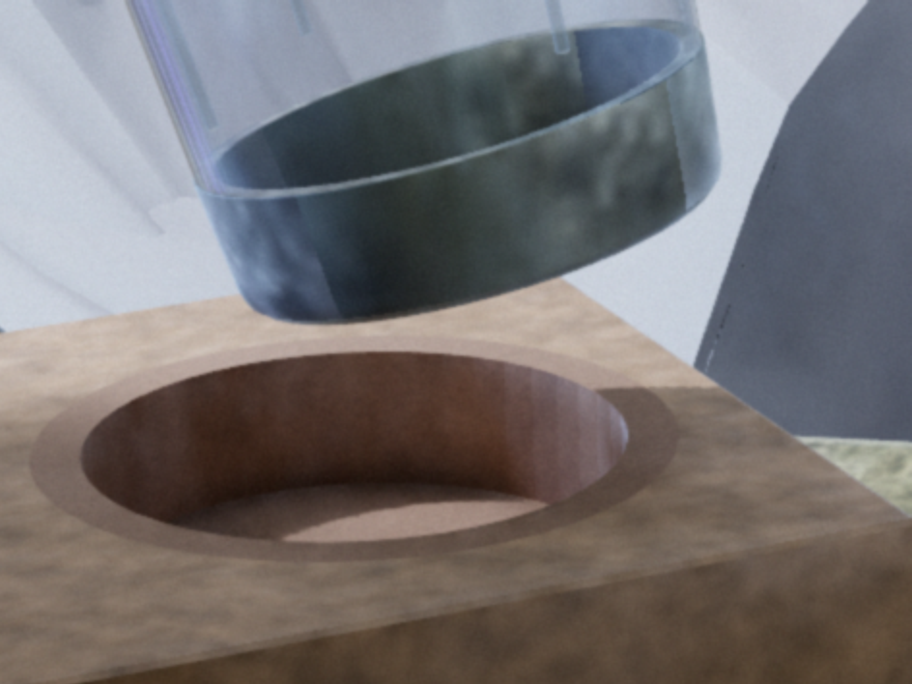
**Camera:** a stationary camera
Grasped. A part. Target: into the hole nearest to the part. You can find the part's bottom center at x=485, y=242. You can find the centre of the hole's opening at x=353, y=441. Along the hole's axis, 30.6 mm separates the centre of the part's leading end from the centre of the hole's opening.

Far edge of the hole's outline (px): x=353, y=352
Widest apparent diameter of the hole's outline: 548 px
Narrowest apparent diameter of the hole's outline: 189 px
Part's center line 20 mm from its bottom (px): x=448, y=110
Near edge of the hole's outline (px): x=353, y=541
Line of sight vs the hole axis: 70°
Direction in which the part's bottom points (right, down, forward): [0.27, 0.92, 0.27]
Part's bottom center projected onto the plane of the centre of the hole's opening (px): x=492, y=443

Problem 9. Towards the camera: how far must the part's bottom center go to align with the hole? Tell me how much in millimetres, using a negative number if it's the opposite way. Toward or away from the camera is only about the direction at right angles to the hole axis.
-3.3

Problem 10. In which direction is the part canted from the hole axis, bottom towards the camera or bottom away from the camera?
Towards

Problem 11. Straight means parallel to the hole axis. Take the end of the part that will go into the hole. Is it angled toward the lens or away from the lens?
Toward the lens

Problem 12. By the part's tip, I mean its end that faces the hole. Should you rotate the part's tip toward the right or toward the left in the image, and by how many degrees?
Toward the left, 13°

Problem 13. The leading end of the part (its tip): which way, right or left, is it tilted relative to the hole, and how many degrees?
Right, 13°
